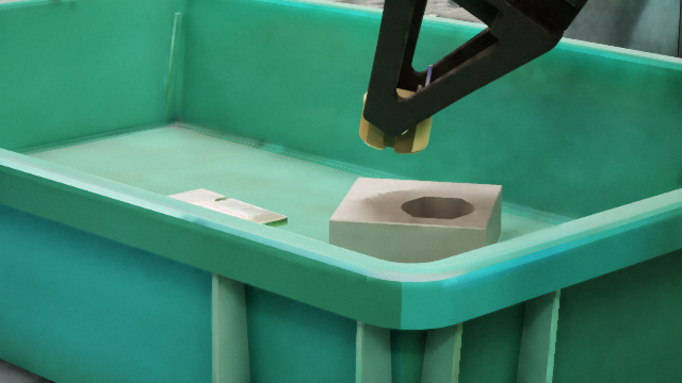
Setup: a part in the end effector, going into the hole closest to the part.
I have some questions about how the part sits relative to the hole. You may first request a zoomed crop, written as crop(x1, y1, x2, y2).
crop(280, 10, 550, 280)
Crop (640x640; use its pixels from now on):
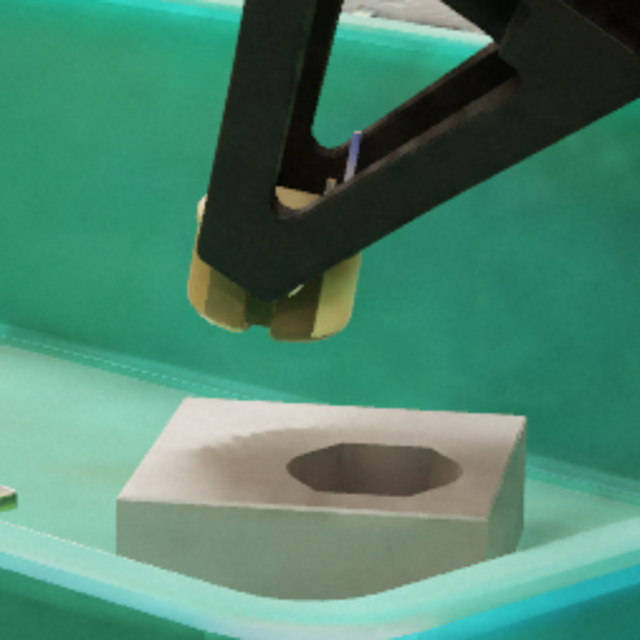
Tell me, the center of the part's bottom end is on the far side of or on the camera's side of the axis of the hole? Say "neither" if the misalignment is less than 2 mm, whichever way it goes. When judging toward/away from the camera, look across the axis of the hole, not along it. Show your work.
Bottom at (266, 318), hole at (374, 469)
Gap along the axis ≈ 23.7 mm
Pushed straight in, it lands at (263, 460)
Its miss has a component of 6.8 px away from the camera
Scale that way ≈ 1.66 px/mm
Offset = 6.8 / 1.66 = 4.1 mm
So: Far side
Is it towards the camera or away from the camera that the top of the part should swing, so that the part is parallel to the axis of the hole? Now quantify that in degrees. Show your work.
If it were straight, the part would be seen about 76° from end-on
It's seen about 71° from end-on
Its top leans 76 - 71 = 5° towards the camera, so its bottom points away from the camera
So: Away, 5°
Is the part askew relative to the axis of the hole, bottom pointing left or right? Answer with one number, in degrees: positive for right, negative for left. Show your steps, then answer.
Bottom at (266, 318)
20 mm back along its center line: (286, 201)
If it were straight, that would be at (268, 197)
The difference has a component of 18.9 px right
At about 6.28 px/mm, that's 18.9 / 6.28 = 3.0 mm
Its top leans asin(3.0 / 20) = 9° that way, so its bottom points left
So: -9
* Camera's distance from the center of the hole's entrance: 72.0 cm
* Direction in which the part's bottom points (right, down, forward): [-0.16, 0.92, 0.35]
